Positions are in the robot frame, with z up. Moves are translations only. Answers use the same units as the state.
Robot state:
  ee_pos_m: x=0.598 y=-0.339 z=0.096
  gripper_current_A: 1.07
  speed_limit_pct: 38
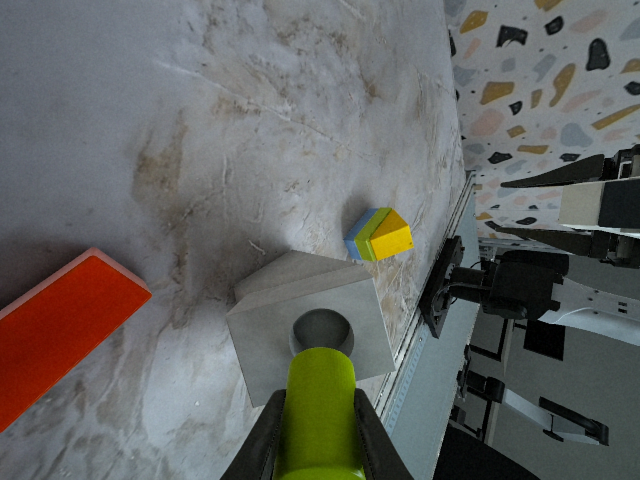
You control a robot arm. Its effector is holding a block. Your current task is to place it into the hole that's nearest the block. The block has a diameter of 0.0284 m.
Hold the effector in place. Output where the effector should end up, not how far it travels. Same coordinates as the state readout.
x=0.598 y=-0.339 z=0.096

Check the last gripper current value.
1.07 A
